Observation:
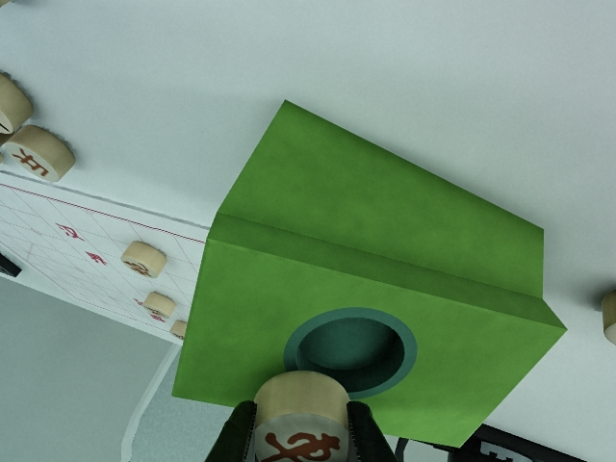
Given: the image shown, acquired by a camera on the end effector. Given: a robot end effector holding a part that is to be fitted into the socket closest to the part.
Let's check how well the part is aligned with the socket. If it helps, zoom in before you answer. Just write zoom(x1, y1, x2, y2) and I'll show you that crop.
zoom(140, 102, 500, 462)
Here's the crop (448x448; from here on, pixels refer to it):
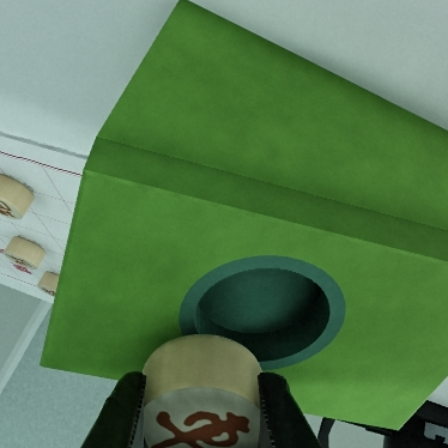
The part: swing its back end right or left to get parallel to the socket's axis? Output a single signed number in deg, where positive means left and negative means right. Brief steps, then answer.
Leading end at (202, 375)
10 mm back along its center line: (201, 420)
If it were straight, that would be at (202, 423)
The difference has a component of 1.1 px left
At about 5.31 px/mm, that's 1.1 / 5.31 = 0.2 mm
Its back end leans asin(0.2 / 10) = 1° that way, so its leading end points right
Answer: -1
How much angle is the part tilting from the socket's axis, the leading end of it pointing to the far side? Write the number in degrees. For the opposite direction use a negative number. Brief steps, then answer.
Leading end at (202, 375)
10 mm back along its center line: (201, 420)
If it were straight, that would be at (202, 423)
The difference has a component of 2.4 px to the near side
At about 3.07 px/mm, that's 2.4 / 3.07 = 0.8 mm
Its back end leans asin(0.8 / 10) = 5° that way, so its leading end points to the far side
Answer: 5
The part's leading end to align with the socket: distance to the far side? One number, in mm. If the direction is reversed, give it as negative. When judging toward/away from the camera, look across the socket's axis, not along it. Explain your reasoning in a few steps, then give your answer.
Leading end at (202, 375), socket at (262, 318)
Gap along the axis ≈ 4.4 mm
Pushed straight in, it lands at (202, 357)
Its miss has a component of 34.9 px to the far side
Scale that way ≈ 3.19 px/mm
Offset = 34.9 / 3.19 = 10.9 mm
Answer: -10.9
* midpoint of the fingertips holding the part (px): (201, 394)
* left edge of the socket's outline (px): (194, 322)
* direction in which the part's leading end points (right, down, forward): [0.01, -0.44, 0.90]
